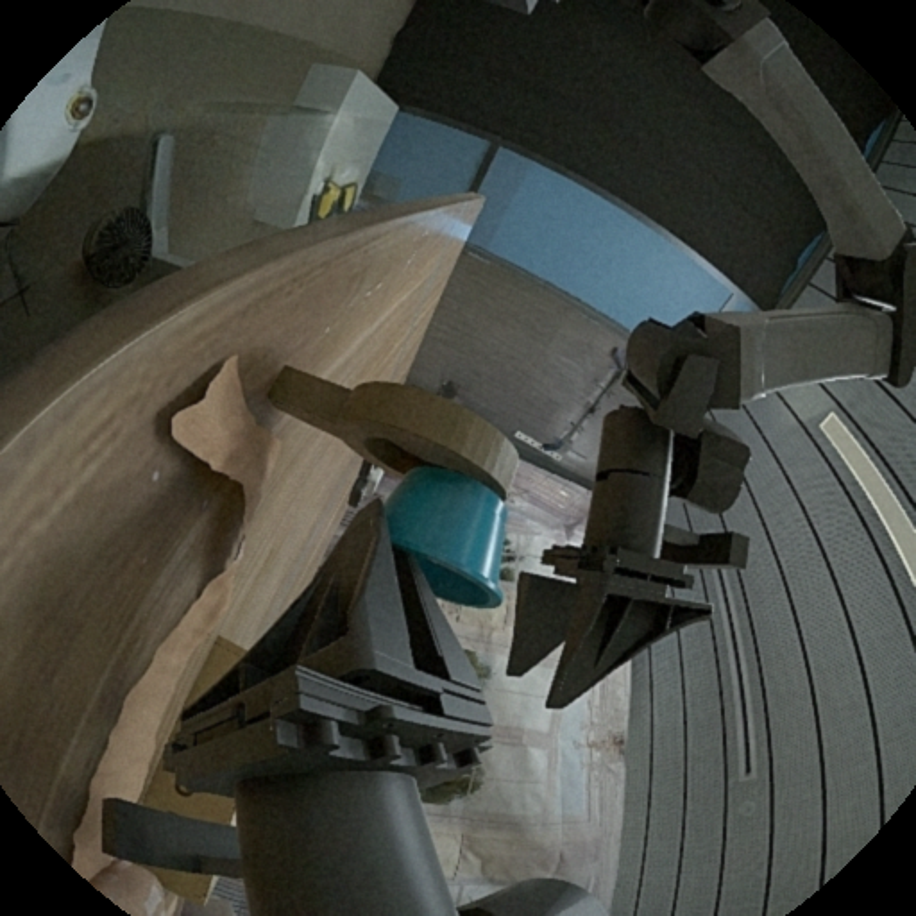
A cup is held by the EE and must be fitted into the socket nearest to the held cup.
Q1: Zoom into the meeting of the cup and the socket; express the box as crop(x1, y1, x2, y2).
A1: crop(280, 340, 580, 640)
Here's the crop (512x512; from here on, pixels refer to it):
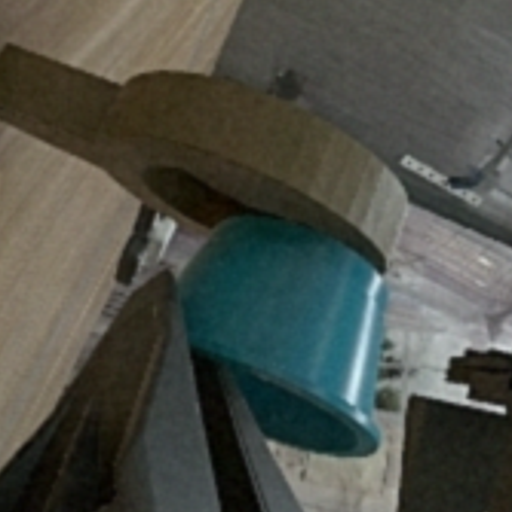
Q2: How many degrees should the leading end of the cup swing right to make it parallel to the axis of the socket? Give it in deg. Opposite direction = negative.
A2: -1
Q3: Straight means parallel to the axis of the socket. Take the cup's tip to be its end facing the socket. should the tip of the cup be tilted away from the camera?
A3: no
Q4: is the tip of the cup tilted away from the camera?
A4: yes
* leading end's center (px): (297, 271)
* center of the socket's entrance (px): (234, 217)
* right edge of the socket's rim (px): (330, 257)
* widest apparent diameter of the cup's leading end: 188 px
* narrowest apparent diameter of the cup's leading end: 80 px
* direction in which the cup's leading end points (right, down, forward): [0.34, -0.79, 0.51]
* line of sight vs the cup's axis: 65 deg
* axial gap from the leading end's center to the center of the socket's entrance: 8.2 mm
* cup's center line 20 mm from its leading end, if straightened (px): (271, 335)
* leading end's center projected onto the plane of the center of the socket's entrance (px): (308, 246)
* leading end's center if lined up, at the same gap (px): (223, 242)
